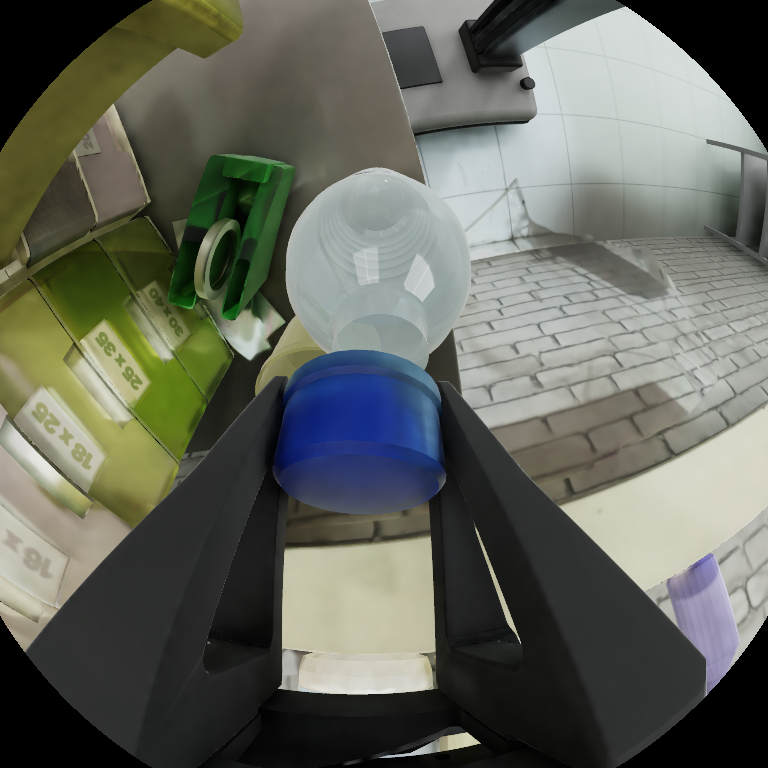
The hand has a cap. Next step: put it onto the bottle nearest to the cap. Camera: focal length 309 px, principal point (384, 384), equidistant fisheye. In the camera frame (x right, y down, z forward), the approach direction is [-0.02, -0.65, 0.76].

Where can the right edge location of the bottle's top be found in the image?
(429, 358)
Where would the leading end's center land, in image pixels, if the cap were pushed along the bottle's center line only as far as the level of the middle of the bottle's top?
(364, 361)
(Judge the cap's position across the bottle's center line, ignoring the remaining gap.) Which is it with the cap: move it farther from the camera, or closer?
Move it closer to the camera, 1.5 mm.
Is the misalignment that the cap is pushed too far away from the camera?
Yes
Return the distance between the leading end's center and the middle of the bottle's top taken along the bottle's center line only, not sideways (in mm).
17.4 mm
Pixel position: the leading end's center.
(362, 407)
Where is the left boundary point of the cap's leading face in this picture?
(286, 405)
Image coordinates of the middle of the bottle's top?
(380, 357)
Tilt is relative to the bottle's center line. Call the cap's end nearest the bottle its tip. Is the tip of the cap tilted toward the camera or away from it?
toward
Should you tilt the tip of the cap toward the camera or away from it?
away
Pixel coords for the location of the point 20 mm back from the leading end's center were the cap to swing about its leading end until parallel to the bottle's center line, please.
(359, 484)
